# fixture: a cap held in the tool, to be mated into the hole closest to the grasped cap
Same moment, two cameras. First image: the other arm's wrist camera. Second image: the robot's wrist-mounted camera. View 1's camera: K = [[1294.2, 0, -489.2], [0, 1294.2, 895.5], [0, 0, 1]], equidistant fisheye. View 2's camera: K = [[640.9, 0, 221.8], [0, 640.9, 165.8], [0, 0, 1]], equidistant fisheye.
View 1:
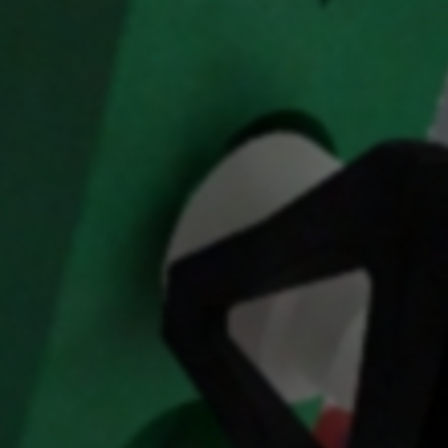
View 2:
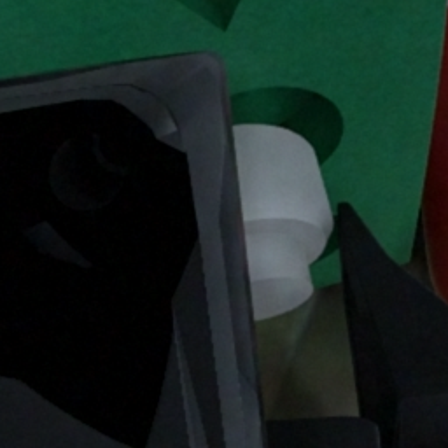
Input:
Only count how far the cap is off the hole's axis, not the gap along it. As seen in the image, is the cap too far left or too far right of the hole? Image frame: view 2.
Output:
Too far left
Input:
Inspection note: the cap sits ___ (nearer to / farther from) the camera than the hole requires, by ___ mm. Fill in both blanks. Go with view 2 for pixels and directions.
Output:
Farther from, 1.5 mm
